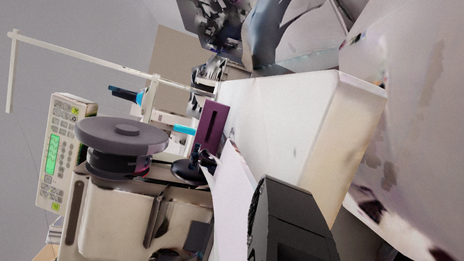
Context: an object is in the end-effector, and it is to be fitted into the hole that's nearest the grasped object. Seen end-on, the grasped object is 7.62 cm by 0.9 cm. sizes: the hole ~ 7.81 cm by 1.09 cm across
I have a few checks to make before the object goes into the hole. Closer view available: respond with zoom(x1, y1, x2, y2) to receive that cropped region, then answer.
zoom(140, 30, 360, 250)
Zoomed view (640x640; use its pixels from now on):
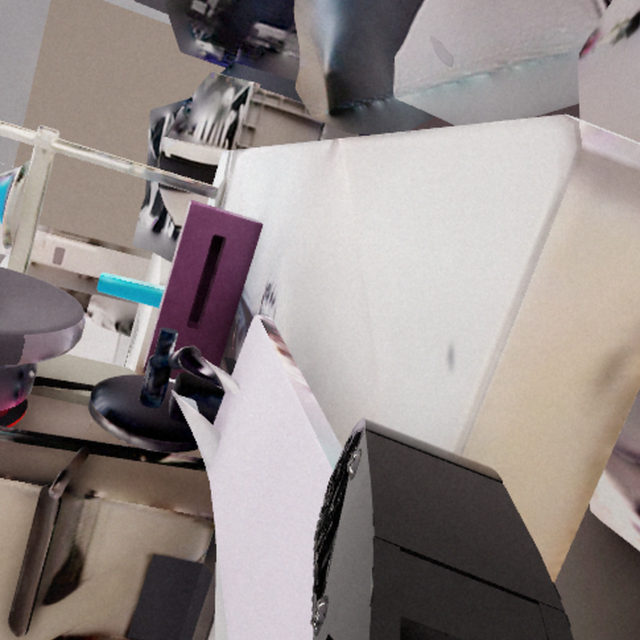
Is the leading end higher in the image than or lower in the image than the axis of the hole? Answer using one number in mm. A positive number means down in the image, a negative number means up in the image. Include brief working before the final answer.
Leading end at [237, 382], hole at [206, 282]
Gap along the axis ≈ 179.2 mm
Pushed straight in, it lands at [213, 296]
Its miss has a component of 13.7 px down in the image
Scale that way ≈ 1.22 px/mm
Offset = 13.7 / 1.22 = 11.2 mm
=> 11.2
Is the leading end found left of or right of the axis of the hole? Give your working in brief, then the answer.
Leading end at [237, 382], hole at [206, 282]
Gap along the axis ≈ 179.2 mm
Pushed straight in, it lands at [213, 296]
Its miss has a component of 6.4 px right
Scale that way ≈ 1.26 px/mm
Offset = 6.4 / 1.26 = 5.1 mm
=> Right
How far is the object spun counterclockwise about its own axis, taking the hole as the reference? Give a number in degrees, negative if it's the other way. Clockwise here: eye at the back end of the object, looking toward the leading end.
-2
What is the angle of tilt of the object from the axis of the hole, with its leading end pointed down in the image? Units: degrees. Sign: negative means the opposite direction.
-2
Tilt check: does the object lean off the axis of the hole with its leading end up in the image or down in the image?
Up
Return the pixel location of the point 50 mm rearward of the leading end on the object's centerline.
[251, 432]
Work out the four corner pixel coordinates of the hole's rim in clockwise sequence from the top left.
[213, 234], [226, 237], [199, 329], [186, 326]
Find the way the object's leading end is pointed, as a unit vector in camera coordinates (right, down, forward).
[-0.17, -0.27, 0.95]
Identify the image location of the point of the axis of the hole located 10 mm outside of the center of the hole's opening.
[207, 285]
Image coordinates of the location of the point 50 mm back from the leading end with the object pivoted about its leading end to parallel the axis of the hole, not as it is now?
[250, 428]
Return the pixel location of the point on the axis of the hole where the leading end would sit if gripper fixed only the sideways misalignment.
[227, 361]
